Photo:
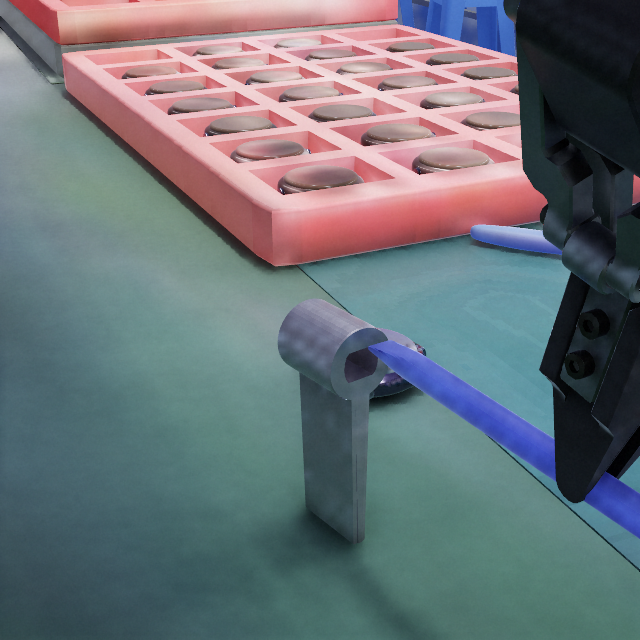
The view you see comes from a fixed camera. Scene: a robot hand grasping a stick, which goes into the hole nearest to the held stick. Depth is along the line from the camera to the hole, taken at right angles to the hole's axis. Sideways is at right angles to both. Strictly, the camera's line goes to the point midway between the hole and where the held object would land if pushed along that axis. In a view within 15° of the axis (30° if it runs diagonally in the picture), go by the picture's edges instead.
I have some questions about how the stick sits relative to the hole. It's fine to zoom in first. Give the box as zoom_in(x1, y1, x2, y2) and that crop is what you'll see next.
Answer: zoom_in(320, 280, 450, 410)
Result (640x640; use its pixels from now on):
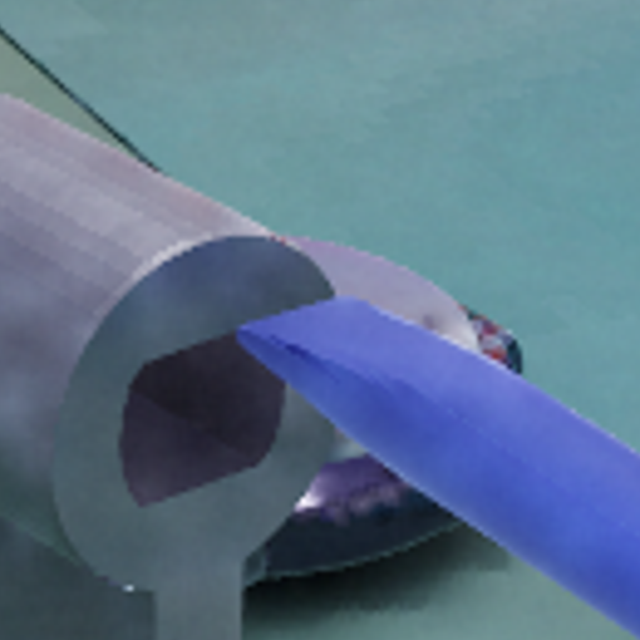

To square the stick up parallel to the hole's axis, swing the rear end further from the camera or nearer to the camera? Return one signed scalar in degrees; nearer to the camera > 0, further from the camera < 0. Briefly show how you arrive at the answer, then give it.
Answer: Leading end at (291, 315)
20 mm back along its center line: (512, 461)
If it were straight, that would be at (524, 441)
The difference has a component of 0.4 px nearer to the camera
At about 12.07 px/mm, that's 0.4 / 12.07 = 0.0 mm
Its rear end leans asin(0.0 / 20) = 0° that way
So: 0

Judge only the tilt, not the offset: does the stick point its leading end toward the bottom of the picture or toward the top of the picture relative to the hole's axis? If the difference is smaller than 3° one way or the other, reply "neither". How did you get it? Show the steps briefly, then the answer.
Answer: Leading end at (291, 315)
20 mm back along its center line: (512, 461)
If it were straight, that would be at (524, 441)
The difference has a component of 23.7 px toward the bottom of the picture
At about 18.34 px/mm, that's 23.7 / 18.34 = 1.3 mm
Its rear end leans asin(1.3 / 20) = 4° that way, so its leading end points toward the top of the picture
So: up
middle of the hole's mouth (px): (203, 414)
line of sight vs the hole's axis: 46°
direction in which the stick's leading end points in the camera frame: [-0.56, -0.38, 0.73]
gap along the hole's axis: 2.4 mm
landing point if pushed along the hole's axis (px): (264, 301)
